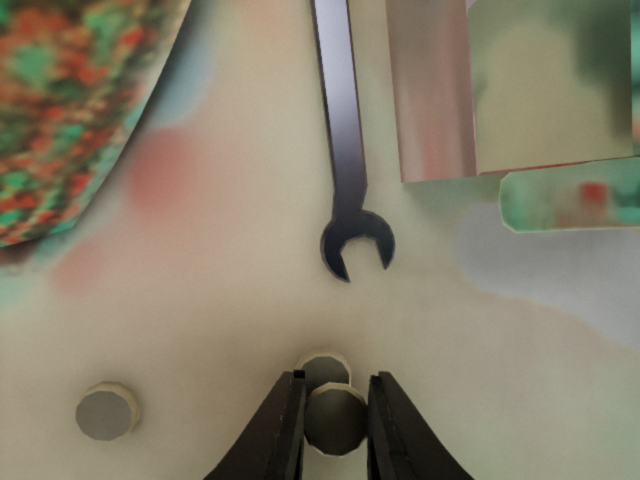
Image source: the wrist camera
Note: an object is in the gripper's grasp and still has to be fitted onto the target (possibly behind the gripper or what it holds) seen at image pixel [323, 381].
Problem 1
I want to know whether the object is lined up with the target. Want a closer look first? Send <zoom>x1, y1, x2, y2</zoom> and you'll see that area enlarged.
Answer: <zoom>270, 330, 420, 480</zoom>
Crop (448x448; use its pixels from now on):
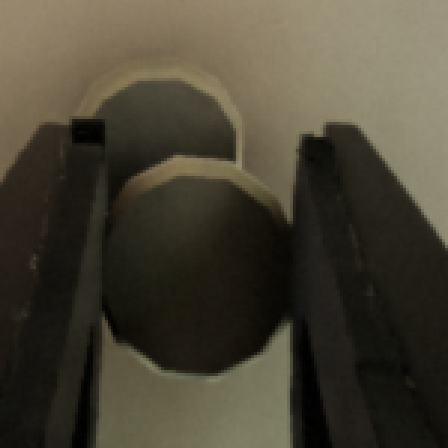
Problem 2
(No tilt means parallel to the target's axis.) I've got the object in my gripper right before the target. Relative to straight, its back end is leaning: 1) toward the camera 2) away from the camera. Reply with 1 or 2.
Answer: 1
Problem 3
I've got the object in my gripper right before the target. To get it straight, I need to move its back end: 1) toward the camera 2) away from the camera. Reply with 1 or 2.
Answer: 2
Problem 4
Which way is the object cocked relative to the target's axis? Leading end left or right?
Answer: Right
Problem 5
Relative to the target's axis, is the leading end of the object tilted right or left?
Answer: Right
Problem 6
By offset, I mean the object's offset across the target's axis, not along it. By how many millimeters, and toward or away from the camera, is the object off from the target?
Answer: 2 mm away from the camera.
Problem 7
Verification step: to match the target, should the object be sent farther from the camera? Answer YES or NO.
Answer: NO
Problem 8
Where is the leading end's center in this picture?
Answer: x=196, y=256
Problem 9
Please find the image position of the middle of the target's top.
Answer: x=158, y=153
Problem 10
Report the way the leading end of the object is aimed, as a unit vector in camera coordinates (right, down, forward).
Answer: [0.03, 0.14, 0.99]
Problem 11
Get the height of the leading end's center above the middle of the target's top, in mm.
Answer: 14 mm
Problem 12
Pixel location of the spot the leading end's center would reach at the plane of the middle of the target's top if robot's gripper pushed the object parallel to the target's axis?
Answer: x=176, y=172
